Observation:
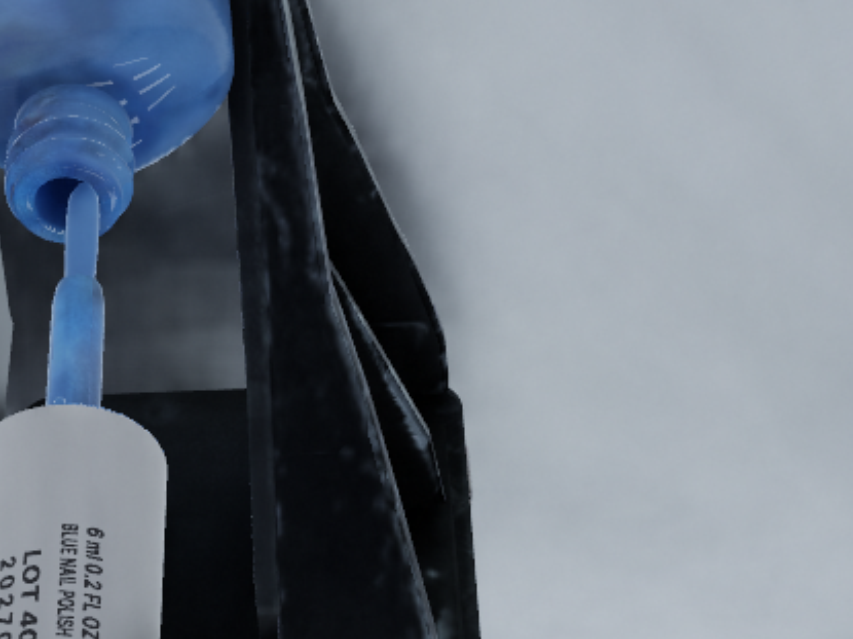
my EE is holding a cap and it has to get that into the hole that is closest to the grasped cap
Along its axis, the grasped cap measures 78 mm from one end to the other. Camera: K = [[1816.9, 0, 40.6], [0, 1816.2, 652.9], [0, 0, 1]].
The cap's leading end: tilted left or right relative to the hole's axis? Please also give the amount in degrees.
Left, 1 degree
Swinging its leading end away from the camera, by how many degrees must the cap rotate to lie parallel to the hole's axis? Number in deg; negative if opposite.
1
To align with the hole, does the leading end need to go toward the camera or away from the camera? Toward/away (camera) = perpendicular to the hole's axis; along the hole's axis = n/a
Away
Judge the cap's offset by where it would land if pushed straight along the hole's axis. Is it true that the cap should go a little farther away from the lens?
Yes
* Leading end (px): x=84, y=187
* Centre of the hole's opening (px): x=66, y=204
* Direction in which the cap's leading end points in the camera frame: [0.05, -0.84, 0.54]
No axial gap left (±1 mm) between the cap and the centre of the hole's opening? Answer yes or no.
Yes
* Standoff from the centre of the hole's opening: 0.2 mm
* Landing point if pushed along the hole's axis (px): x=84, y=186
